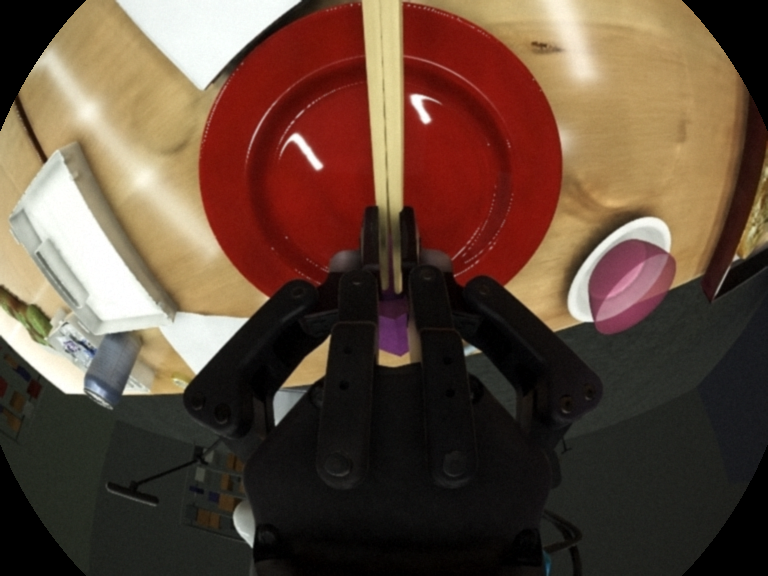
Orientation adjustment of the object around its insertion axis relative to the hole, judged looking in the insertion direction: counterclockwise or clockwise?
counterclockwise
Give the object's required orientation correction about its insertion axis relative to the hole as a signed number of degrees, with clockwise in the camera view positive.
-26°
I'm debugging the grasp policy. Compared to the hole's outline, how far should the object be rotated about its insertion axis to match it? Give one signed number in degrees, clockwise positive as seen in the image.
-26°
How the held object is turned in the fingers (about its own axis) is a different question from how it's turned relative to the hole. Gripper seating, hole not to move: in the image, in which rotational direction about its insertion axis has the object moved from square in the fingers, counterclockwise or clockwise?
Clockwise
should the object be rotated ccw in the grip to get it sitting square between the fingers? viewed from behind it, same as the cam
yes
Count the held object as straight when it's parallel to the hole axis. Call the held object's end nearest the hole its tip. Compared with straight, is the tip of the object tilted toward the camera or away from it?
The tip is tilted 2° away from the camera.
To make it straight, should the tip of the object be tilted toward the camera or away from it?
The tip should be tilted 2° toward the camera.
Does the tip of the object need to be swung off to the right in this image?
Yes.
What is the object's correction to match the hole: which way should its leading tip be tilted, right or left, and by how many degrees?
Right, 6 degrees
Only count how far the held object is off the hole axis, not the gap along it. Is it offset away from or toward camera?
Away
